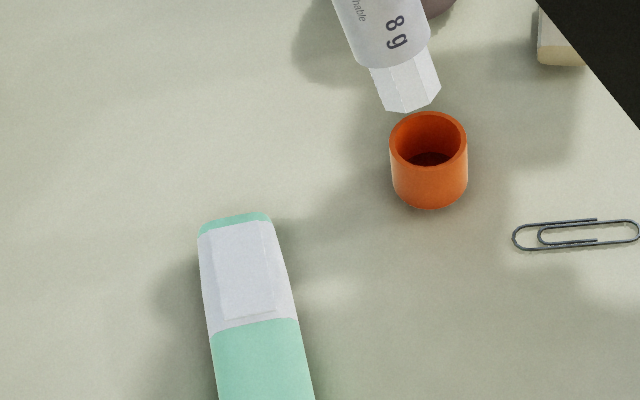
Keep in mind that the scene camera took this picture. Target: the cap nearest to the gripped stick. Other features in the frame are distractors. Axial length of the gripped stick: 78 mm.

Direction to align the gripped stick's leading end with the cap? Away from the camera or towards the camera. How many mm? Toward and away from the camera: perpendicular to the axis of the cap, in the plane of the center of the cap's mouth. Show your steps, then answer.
Lower end at [410, 92], cap at [427, 140]
Gap along the axis ≈ 19.4 mm
Pushed straight in, it lands at [414, 138]
Its miss has a component of 2.7 px away from the camera
Scale that way ≈ 2.83 px/mm
Offset = 2.7 / 2.83 = 1.0 mm
=> 1.0 mm towards
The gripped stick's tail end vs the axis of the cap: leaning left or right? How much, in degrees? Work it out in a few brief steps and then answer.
Lower end at [410, 92]
20 mm back along its center line: [388, 32]
If it were straight, that would be at [406, 39]
The difference has a component of 18.0 px left
At about 3.98 px/mm, that's 18.0 / 3.98 = 4.5 mm
Its tail end leans asin(4.5 / 20) = 13° that way, so its lower end points right
=> 13° left
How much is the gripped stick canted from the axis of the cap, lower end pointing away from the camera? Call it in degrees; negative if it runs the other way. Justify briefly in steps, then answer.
Lower end at [410, 92]
20 mm back along its center line: [388, 32]
If it were straight, that would be at [406, 39]
The difference has a component of 11.2 px away from the camera
At about 2.9 px/mm, that's 11.2 / 2.9 = 3.9 mm
Its tail end leans asin(3.9 / 20) = 11° that way, so its lower end points towards the camera
=> -11
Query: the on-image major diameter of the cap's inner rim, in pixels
67
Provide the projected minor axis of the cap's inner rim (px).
52
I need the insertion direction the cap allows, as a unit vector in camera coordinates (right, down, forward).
[0.11, 0.59, 0.80]
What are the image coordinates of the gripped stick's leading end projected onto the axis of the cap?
[424, 93]
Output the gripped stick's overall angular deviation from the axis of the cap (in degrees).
17
